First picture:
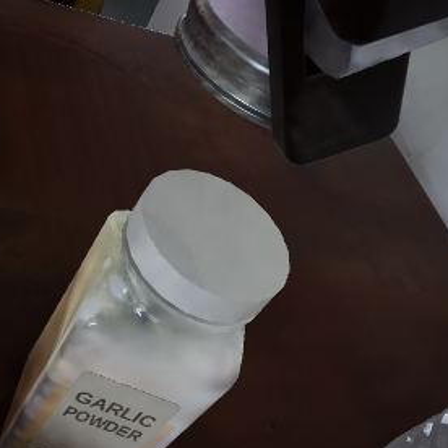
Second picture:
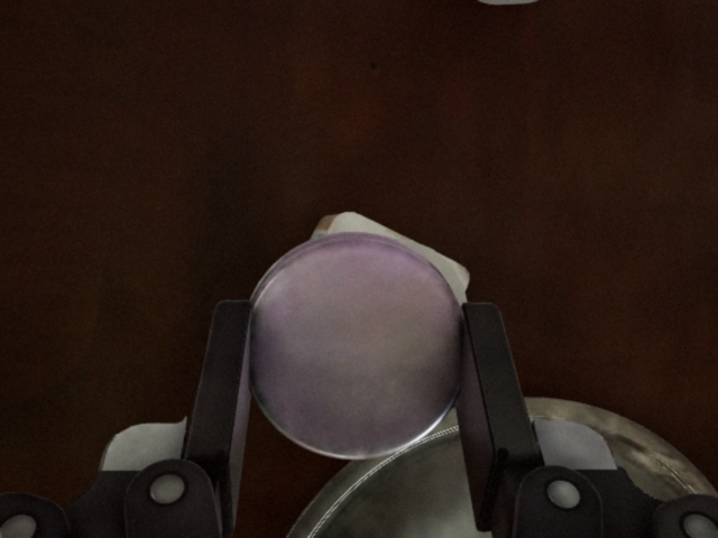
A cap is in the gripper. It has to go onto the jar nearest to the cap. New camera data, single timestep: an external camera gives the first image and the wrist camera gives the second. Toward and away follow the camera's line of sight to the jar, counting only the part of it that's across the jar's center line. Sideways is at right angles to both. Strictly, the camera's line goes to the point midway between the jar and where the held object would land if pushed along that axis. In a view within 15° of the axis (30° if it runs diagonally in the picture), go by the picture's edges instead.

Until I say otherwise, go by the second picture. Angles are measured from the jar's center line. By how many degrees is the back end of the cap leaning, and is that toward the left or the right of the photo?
3°, toward the left.

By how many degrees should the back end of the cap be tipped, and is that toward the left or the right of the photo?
3°, toward the right.

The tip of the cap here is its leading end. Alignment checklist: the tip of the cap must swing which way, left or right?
left

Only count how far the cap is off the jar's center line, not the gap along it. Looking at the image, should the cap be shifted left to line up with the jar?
No

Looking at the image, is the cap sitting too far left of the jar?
Yes

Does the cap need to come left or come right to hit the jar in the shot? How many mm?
Right, 14.0 mm

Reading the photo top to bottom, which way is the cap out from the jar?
Toward the bottom

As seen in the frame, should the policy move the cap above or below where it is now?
Above

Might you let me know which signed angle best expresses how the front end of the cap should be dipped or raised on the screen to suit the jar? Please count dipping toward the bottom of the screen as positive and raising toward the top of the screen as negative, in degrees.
+5°

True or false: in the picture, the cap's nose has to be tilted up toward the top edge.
False
